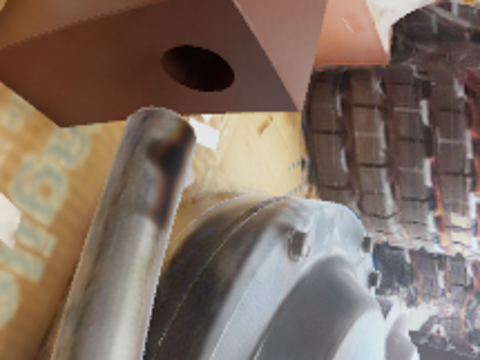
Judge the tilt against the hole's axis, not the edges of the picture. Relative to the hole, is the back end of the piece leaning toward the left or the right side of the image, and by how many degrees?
Toward the right side, 5 degrees
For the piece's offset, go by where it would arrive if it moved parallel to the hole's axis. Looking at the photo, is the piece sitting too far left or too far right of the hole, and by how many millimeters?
Too far left, 2.6 mm
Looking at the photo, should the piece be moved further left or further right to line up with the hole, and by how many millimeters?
Further right, 2.6 mm
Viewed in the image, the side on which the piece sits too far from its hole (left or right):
Left
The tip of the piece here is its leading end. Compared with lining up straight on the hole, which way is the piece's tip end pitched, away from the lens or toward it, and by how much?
Away from the lens, 10°
